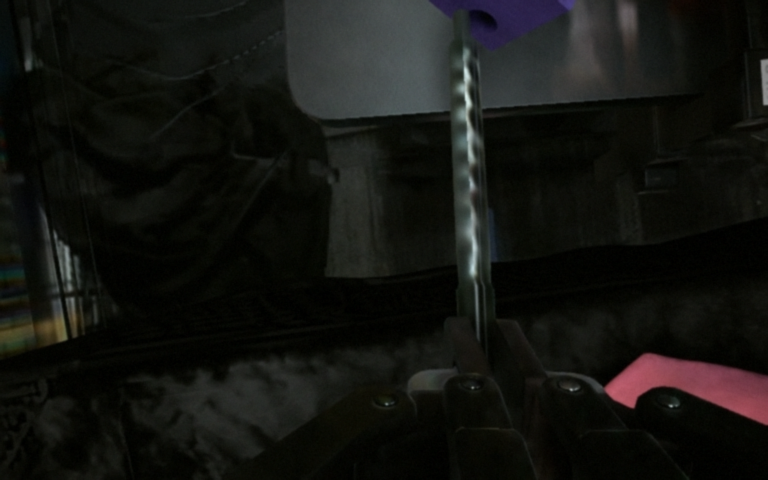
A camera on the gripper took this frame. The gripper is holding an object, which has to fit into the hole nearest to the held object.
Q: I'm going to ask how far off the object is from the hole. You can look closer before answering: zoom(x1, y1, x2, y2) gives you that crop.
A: zoom(360, 0, 510, 150)
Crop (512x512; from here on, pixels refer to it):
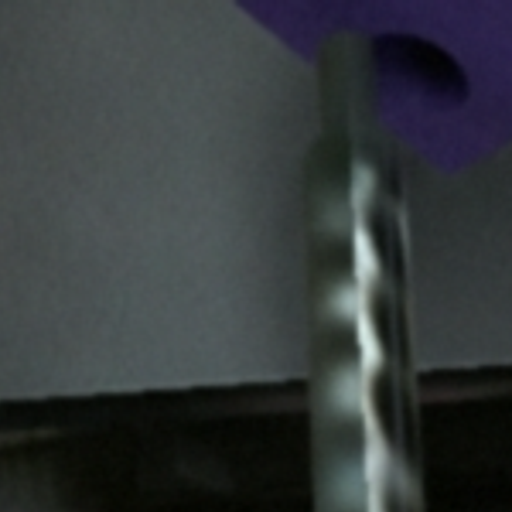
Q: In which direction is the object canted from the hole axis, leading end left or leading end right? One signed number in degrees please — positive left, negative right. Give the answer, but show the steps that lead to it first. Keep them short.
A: Leading end at (345, 50)
30 mm back along its center line: (358, 318)
If it were straight, that would be at (216, 297)
The difference has a component of 135.1 px right
At about 10.44 px/mm, that's 135.1 / 10.44 = 12.9 mm
Its tail end leans asin(12.9 / 30) = 25° that way, so its leading end points left
Answer: 25
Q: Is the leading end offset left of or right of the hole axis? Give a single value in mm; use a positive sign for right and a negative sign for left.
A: -7.3
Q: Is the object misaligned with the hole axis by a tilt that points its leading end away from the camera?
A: Yes
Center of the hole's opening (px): (415, 73)
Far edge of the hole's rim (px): (399, 103)
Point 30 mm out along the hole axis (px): (291, 317)
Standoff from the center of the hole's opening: 3.0 mm
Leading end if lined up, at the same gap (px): (403, 97)
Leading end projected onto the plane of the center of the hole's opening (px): (358, 26)
